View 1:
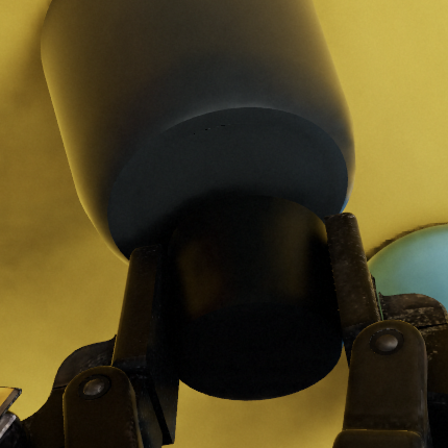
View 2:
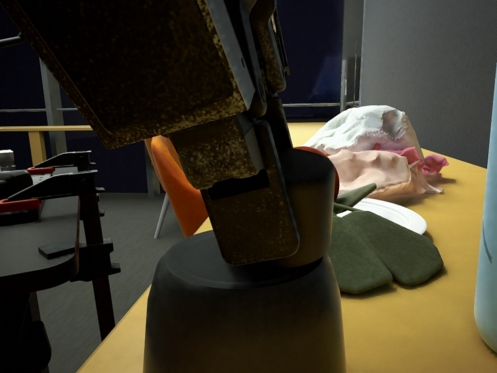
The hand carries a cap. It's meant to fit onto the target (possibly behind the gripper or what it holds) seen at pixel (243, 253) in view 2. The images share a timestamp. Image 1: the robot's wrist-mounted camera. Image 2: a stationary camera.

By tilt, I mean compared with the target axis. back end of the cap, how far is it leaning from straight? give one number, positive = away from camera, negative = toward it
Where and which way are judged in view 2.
-9°
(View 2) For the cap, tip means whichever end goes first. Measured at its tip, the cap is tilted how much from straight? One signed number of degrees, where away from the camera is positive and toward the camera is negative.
+9°
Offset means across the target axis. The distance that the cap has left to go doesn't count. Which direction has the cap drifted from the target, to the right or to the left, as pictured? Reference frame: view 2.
It has drifted to the right.
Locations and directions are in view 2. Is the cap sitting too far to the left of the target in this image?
No
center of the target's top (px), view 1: (229, 199)
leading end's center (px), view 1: (249, 250)
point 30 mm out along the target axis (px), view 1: (258, 302)
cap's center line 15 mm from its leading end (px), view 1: (253, 305)
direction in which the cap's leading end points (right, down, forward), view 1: [-0.05, -0.62, 0.78]
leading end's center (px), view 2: (275, 237)
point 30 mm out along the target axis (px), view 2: (241, 169)
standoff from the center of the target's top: 6 mm
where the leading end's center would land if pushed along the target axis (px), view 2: (275, 254)
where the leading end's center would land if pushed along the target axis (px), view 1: (243, 230)
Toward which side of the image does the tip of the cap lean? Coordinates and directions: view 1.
Right
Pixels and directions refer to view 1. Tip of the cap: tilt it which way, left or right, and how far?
9° to the left
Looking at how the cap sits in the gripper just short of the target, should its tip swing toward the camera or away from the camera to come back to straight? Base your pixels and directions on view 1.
Its tip should swing 3° away from the camera.
